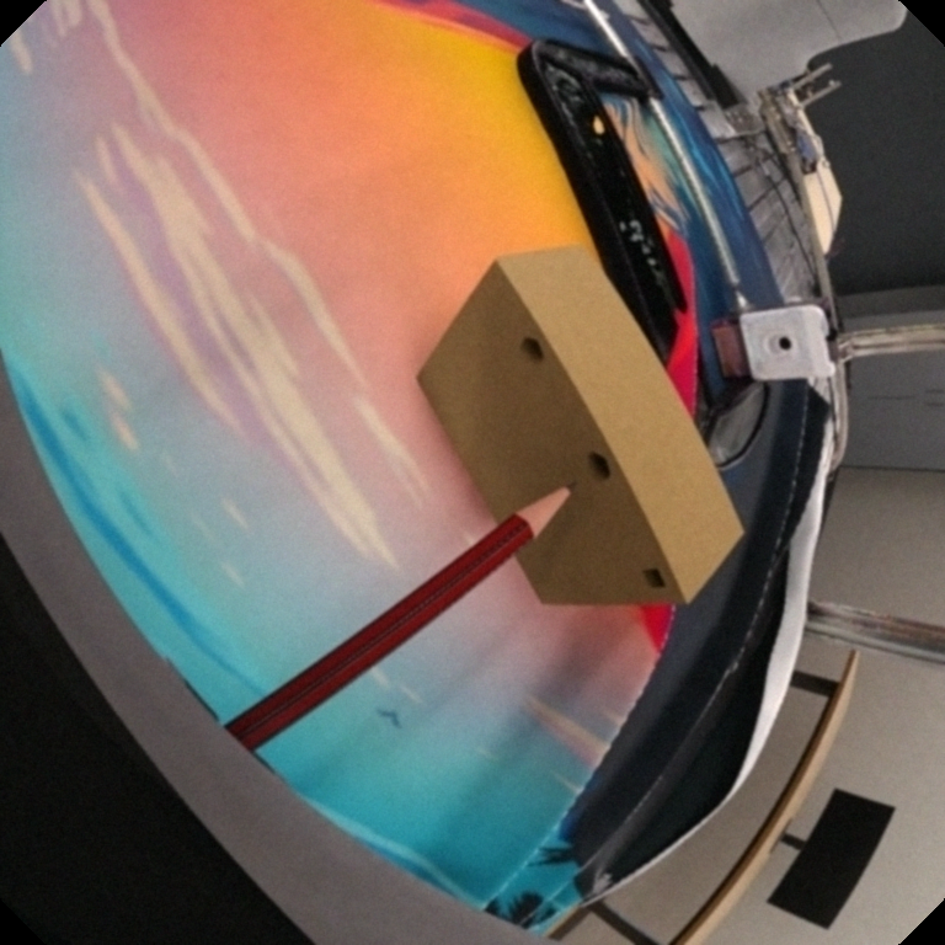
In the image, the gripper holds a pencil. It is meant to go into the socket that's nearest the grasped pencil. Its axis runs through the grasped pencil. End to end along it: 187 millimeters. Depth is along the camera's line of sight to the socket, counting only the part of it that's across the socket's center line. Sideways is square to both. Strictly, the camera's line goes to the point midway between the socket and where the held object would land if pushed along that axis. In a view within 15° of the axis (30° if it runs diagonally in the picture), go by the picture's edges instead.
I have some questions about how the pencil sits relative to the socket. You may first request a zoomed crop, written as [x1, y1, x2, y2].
[470, 410, 660, 600]
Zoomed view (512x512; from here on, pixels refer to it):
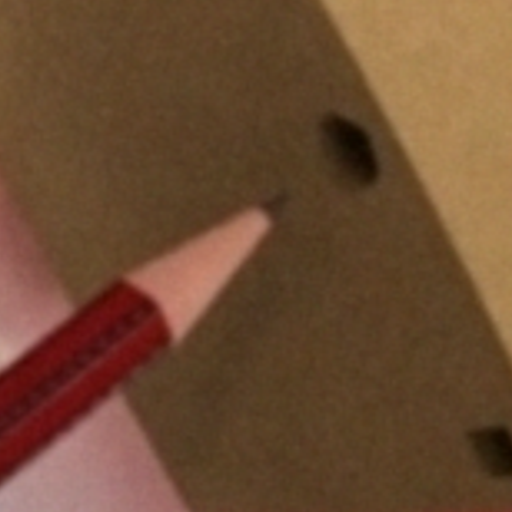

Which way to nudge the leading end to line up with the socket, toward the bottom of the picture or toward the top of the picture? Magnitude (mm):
up, 0.2 mm

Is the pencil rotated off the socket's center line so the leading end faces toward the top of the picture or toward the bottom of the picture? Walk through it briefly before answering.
Leading end at x=289, y=193
30 mm back along its center line: x=37, y=399
If it were straight, that would be at x=17, y=369
The difference has a component of 36.0 px toward the bottom of the picture
At about 13.51 px/mm, that's 36.0 / 13.51 = 2.7 mm
Its rear end leans asin(2.7 / 30) = 5° that way, so its leading end points toward the top of the picture
Final answer: up

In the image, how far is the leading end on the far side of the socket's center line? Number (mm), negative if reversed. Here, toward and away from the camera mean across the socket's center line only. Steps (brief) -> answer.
Leading end at x=289, y=193, socket at x=343, y=154
Gap along the axis ≈ 5.7 mm
Pushed straight in, it lands at x=331, y=165
Its miss has a component of 16.7 px further from the camera
Scale that way ≈ 7.43 px/mm
Offset = 16.7 / 7.43 = 2.2 mm
Final answer: +2.2

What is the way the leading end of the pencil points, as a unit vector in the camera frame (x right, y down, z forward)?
[0.73, -0.50, 0.46]

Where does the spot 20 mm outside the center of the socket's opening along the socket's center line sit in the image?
x=183, y=260
